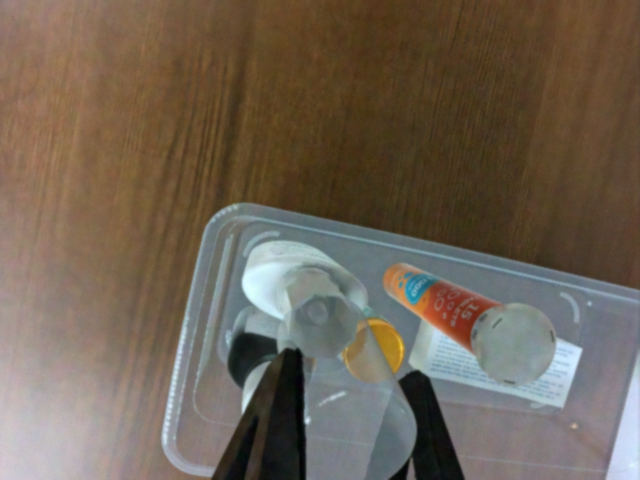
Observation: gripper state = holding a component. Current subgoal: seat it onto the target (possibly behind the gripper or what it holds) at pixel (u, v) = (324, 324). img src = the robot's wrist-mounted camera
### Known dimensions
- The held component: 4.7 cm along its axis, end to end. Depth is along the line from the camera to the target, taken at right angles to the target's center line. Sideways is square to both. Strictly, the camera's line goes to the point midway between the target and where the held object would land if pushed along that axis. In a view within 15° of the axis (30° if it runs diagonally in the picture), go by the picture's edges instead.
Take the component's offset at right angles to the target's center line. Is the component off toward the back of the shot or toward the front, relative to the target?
Toward the back

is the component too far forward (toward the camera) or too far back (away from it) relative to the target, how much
too far back, 1 mm

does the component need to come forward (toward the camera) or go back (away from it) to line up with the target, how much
forward, 1 mm

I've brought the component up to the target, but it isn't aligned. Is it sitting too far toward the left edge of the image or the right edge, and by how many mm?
The left edge, 2 mm

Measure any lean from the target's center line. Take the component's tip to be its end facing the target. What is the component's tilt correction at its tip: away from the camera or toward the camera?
The tip needs 11° away from the camera.

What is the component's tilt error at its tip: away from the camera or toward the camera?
The tip is off by 11° toward the camera.
